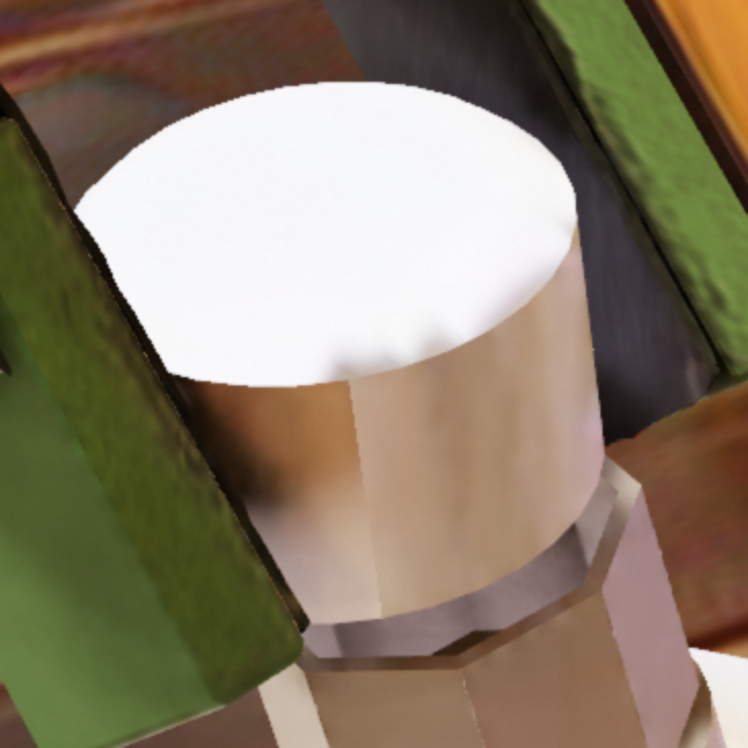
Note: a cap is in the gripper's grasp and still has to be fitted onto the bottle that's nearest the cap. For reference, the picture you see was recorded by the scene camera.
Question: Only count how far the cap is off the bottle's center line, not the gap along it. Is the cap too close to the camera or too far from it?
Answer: Too far
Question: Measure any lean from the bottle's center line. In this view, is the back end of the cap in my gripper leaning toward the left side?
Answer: No
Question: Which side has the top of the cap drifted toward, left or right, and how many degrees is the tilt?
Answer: Right, 8°
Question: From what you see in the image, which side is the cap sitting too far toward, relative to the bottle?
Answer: The left
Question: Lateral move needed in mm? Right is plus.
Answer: 3.9 mm
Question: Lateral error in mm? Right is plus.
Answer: -3.9 mm
